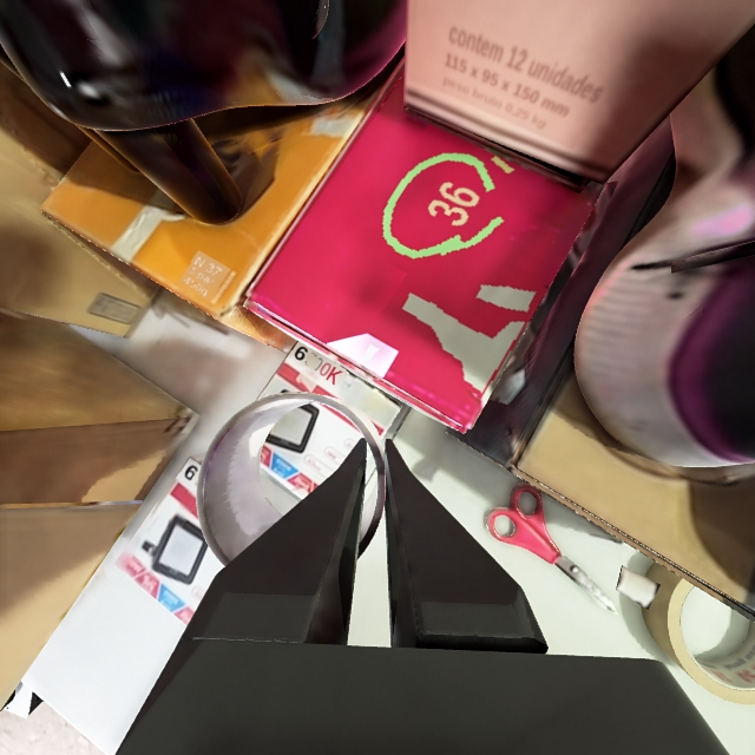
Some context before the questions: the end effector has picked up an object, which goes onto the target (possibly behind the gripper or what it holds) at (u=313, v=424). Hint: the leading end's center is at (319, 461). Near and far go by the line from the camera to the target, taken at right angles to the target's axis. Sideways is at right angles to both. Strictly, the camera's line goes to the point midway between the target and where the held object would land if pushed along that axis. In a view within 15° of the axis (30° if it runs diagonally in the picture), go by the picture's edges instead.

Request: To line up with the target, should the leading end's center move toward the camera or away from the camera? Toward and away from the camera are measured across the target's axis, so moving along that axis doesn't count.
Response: away
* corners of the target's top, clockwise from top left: (298, 337), (403, 405), (330, 521), (224, 443)
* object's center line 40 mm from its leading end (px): (294, 483)
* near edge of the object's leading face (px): (376, 429)
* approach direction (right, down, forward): [0.04, 0.11, 0.99]
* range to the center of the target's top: 19.1 cm
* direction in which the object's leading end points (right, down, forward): [0.01, 0.14, 0.99]
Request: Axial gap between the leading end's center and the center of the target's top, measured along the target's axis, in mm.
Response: Hard to tell at this size: probably 28 to 48 mm. A closer look would help.
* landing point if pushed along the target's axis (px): (335, 447)
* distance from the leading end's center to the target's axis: 25.8 mm
